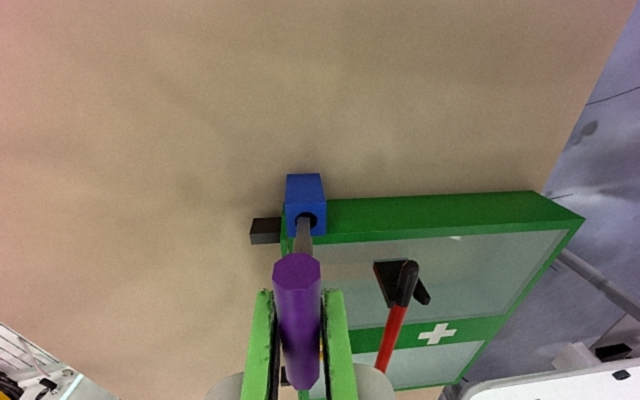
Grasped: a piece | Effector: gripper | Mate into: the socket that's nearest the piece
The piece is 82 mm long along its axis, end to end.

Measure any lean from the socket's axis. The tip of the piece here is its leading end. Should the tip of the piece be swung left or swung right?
It should be swung left.

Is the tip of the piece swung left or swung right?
It's swung right.

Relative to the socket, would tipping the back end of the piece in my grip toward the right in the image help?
Yes

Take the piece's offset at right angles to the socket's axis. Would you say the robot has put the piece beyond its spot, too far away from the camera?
No

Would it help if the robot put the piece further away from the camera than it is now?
Yes

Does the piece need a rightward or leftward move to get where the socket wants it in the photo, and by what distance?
Rightward, 1.6 mm
